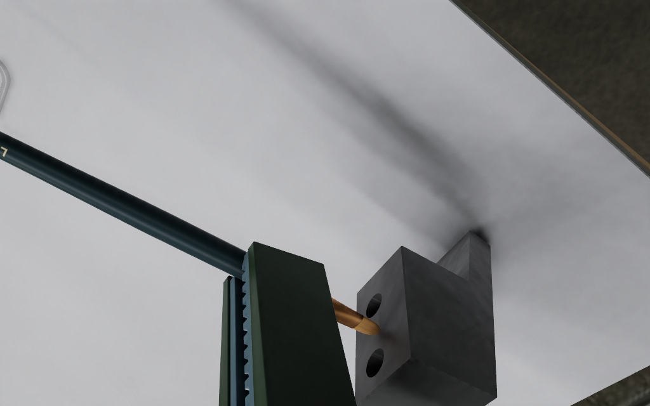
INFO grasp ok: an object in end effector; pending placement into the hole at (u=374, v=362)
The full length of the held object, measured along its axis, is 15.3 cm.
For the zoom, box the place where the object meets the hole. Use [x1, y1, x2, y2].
[300, 270, 430, 400]
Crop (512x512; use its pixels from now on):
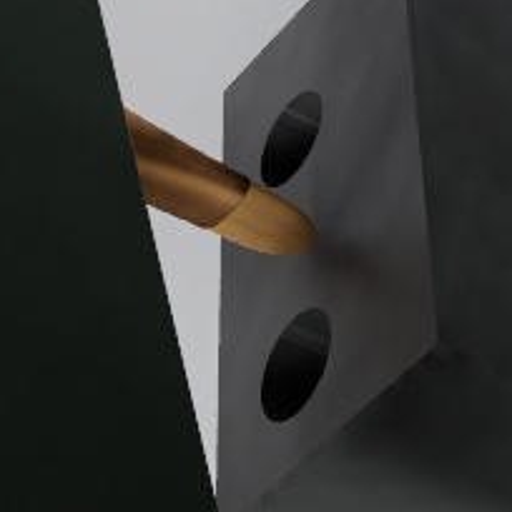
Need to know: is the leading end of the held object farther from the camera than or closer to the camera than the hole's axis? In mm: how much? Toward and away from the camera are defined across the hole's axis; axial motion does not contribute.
farther, 4.4 mm
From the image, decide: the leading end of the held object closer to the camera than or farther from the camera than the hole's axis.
farther
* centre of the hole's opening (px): [295, 364]
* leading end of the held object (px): [312, 246]
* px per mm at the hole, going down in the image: 13.2
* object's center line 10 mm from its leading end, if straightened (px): [208, 197]
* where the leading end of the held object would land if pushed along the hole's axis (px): [315, 248]
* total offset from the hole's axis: 9.9 mm
